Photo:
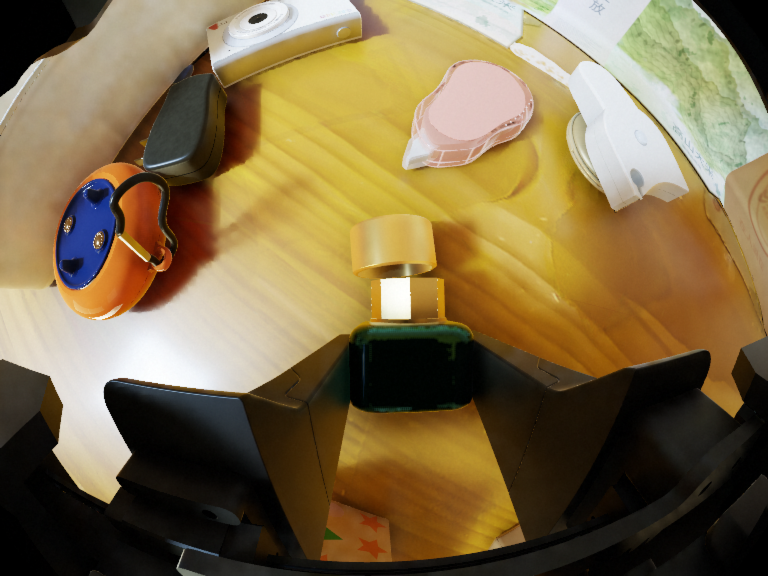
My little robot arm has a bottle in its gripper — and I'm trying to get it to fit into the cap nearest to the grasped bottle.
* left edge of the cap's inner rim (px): (358, 275)
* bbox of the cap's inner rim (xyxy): [358, 263, 431, 278]
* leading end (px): (407, 279)

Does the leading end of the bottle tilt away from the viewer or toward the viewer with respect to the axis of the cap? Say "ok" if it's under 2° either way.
toward

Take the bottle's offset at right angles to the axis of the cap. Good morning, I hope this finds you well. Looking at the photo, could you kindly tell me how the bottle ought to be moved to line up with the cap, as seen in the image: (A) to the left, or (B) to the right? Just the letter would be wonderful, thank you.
A

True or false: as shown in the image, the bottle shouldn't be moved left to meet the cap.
False
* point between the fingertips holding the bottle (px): (401, 347)
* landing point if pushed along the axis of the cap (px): (406, 268)

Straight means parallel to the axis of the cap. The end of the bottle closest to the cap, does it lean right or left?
It leans right.
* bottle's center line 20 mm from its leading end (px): (408, 336)
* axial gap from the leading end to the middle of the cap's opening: 3.7 mm
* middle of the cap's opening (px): (395, 271)
